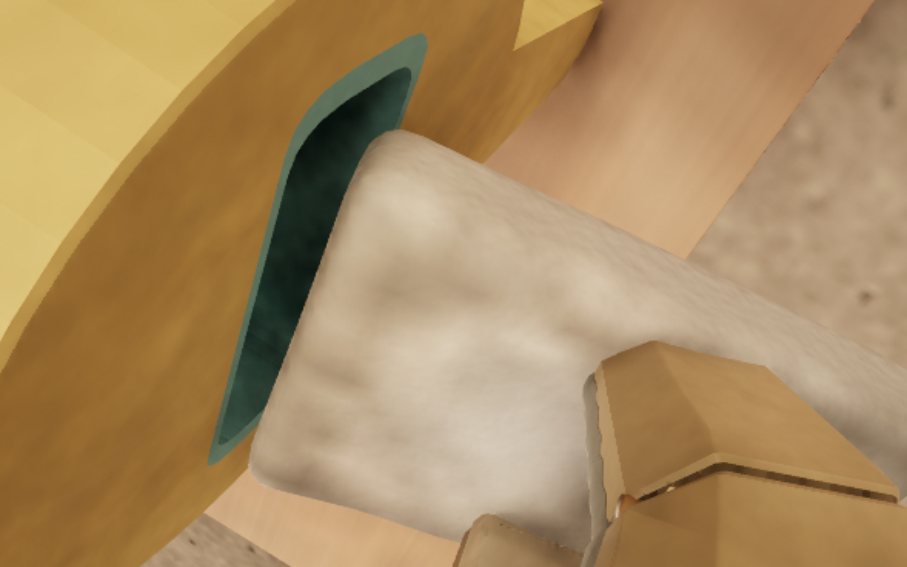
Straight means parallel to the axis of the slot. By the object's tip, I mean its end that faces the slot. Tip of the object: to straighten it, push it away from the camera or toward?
Away
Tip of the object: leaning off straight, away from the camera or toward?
Toward
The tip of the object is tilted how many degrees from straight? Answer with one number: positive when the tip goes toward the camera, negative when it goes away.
+13°
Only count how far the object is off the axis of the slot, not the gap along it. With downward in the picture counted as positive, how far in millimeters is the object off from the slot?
+5 mm
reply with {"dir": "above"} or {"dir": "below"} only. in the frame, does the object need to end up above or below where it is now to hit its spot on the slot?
{"dir": "above"}
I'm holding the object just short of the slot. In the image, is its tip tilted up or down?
Down
